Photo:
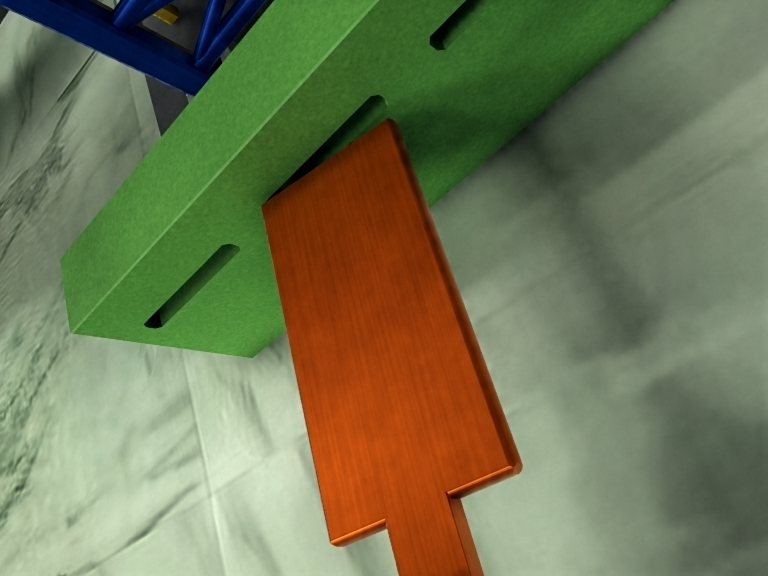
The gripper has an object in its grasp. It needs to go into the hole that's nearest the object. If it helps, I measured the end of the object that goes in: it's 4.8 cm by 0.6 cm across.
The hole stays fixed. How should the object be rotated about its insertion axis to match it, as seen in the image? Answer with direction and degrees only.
counterclockwise 9 degrees
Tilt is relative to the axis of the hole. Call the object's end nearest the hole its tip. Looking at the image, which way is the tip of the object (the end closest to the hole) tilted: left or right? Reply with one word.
right
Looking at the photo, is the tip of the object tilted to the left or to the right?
To the right.
